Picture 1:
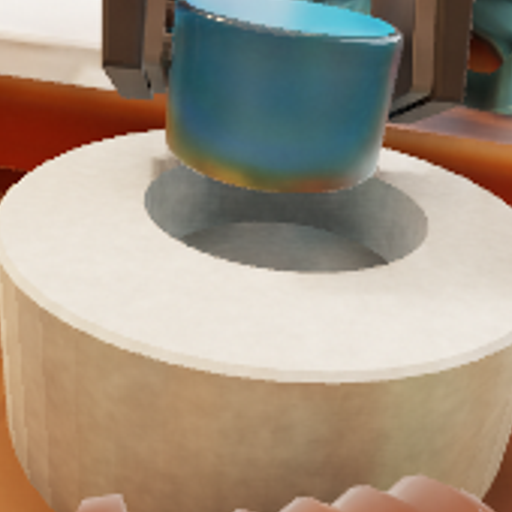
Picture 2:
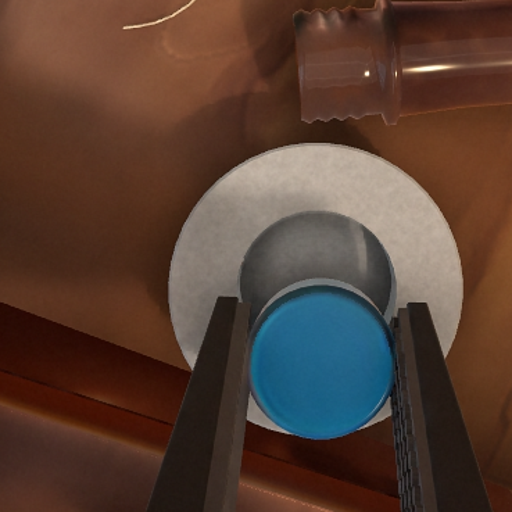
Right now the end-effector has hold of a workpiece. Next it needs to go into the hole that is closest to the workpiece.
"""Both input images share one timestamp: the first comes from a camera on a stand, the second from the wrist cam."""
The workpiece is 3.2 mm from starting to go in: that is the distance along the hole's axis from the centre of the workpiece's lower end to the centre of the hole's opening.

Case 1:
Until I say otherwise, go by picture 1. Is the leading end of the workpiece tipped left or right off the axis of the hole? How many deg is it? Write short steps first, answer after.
Leading end at (273, 147)
20 mm back along its center line: (290, 15)
If it were straight, that would be at (287, 13)
The difference has a component of 3.5 px right
At about 7.16 px/mm, that's 3.5 / 7.16 = 0.5 mm
Its tail end leans asin(0.5 / 20) = 1° that way, so its leading end points left
Answer: left, 1°

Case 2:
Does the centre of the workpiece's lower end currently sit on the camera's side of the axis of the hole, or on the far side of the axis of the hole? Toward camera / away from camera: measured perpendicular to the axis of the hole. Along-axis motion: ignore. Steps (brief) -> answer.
Leading end at (273, 147), hole at (290, 201)
Gap along the axis ≈ 3.2 mm
Pushed straight in, it lands at (271, 167)
Its miss has a component of 31.2 px away from the camera
Scale that way ≈ 2.5 px/mm
Offset = 31.2 / 2.5 = 12.5 mm
Answer: far side

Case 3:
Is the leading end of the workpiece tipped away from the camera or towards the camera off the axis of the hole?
away
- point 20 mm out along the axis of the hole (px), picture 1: (307, 52)
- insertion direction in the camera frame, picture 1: [-0.13, 0.93, 0.35]
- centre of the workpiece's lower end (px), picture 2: (320, 347)
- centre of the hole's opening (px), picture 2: (316, 290)
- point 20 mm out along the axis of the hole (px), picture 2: (318, 304)
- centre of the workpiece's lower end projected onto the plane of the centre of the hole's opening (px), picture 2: (319, 344)

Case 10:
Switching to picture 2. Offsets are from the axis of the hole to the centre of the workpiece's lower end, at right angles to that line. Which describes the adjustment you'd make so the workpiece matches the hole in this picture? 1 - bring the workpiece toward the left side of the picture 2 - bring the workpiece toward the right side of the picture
1

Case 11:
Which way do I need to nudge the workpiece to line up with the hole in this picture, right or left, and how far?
Left, 0.7 mm
